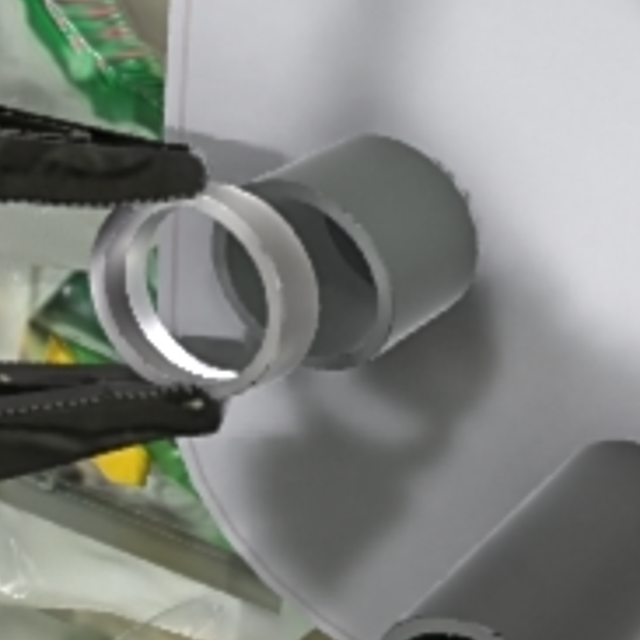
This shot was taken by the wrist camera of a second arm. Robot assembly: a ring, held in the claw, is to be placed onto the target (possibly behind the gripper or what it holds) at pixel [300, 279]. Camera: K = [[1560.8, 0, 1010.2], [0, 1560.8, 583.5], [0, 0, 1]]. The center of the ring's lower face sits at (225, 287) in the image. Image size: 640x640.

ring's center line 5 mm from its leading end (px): (200, 293)
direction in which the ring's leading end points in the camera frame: [0.16, -0.31, 0.94]
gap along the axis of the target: 5.1 mm
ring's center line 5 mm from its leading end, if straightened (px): (199, 301)
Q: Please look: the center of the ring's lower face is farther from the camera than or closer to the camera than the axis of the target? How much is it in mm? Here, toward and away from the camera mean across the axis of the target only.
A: 6.5 mm farther
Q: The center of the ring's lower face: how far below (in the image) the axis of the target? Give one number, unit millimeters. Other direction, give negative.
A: -3.5
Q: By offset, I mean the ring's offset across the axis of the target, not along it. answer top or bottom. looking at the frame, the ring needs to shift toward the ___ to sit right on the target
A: bottom
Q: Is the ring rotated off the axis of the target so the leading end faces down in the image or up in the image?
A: down
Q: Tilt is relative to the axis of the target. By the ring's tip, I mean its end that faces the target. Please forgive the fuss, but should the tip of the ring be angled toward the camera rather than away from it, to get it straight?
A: Yes
